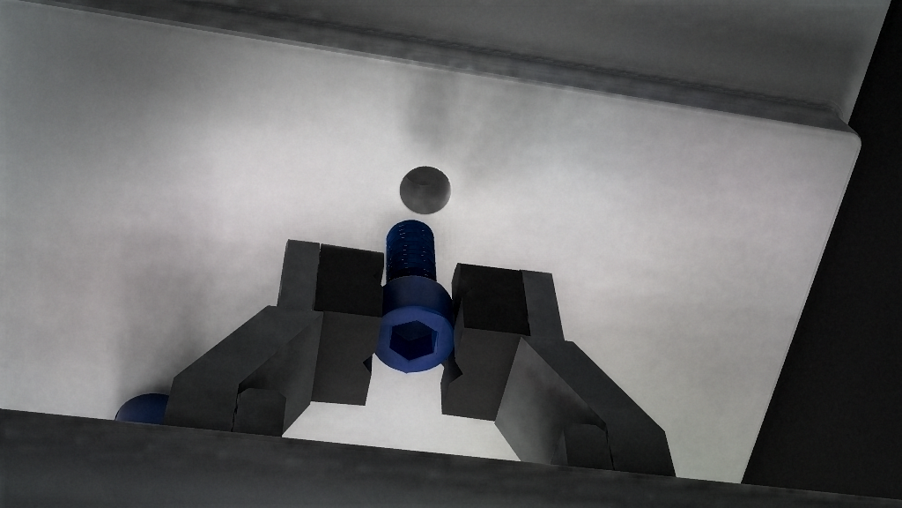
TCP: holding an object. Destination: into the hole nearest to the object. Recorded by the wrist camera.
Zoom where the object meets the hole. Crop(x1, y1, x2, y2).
crop(260, 140, 510, 390)
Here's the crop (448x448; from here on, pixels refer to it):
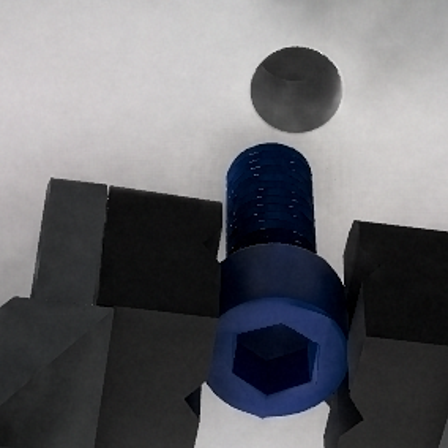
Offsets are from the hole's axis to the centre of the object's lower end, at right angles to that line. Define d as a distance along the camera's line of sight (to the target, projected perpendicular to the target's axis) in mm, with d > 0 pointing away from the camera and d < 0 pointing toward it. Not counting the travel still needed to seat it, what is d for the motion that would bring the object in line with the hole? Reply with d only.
-4
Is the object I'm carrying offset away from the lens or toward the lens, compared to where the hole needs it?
It's offset away from the lens.
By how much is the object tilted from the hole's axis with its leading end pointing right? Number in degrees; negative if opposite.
-1.0
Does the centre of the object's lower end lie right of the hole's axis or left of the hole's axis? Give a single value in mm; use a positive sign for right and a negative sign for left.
-3
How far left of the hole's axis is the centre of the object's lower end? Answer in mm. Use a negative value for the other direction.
3
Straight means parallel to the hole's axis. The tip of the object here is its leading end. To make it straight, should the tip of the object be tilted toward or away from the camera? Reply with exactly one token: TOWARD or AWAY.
AWAY
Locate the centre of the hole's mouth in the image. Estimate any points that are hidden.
[296, 90]
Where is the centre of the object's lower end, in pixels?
[269, 176]
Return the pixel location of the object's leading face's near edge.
[268, 138]
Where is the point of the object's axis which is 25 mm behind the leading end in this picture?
[273, 335]
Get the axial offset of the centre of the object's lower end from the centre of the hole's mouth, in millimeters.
12 mm
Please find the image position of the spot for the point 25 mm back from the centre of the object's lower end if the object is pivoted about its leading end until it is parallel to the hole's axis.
[268, 301]
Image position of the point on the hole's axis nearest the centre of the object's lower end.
[297, 137]
